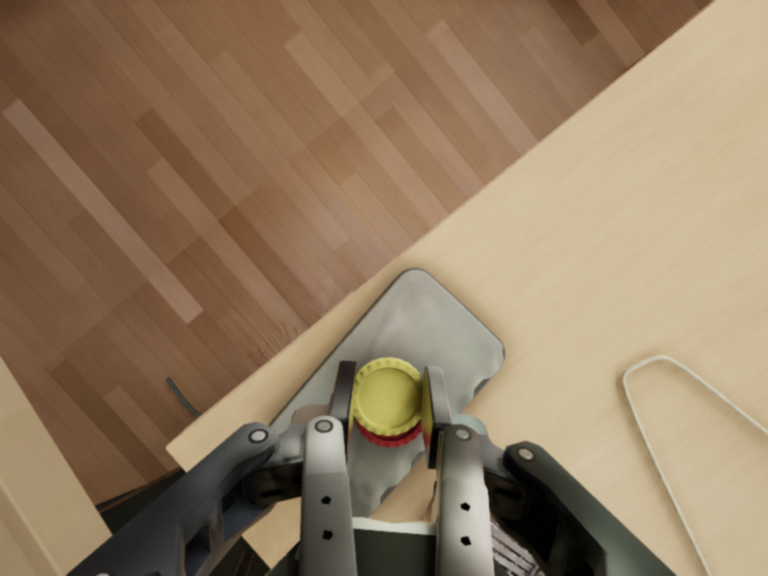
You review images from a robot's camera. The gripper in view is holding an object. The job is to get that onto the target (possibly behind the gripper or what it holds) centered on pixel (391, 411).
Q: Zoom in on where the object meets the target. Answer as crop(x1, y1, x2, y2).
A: crop(280, 280, 490, 490)
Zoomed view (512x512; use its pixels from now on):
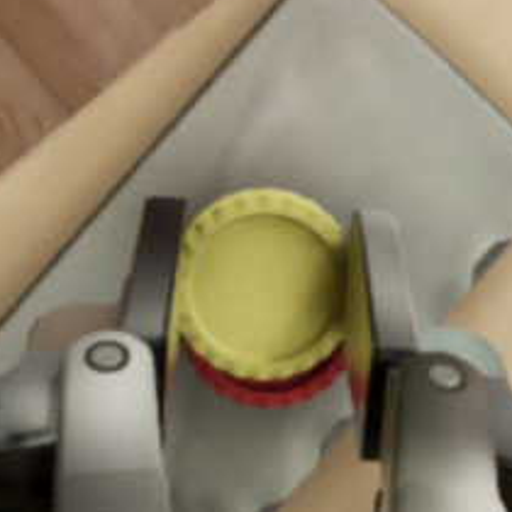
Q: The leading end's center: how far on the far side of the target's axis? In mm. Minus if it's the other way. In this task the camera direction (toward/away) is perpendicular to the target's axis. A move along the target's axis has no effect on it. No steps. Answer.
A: -7.9
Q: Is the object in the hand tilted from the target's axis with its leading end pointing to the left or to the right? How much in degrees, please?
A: 0 deg
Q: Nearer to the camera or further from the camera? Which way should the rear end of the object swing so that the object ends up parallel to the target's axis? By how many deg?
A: 0 deg
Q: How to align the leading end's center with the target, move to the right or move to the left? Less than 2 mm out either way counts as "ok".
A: ok
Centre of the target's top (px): (270, 321)
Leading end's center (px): (263, 277)
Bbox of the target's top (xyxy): [179, 231, 361, 409]
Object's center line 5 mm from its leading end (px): (264, 287)
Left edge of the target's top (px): (179, 332)
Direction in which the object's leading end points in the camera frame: [-0.02, -0.07, 1.00]
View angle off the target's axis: 20 deg
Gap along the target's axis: 0.3 mm
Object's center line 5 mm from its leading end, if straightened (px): (264, 287)
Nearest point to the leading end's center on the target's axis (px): (270, 321)
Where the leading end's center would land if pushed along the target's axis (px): (263, 277)
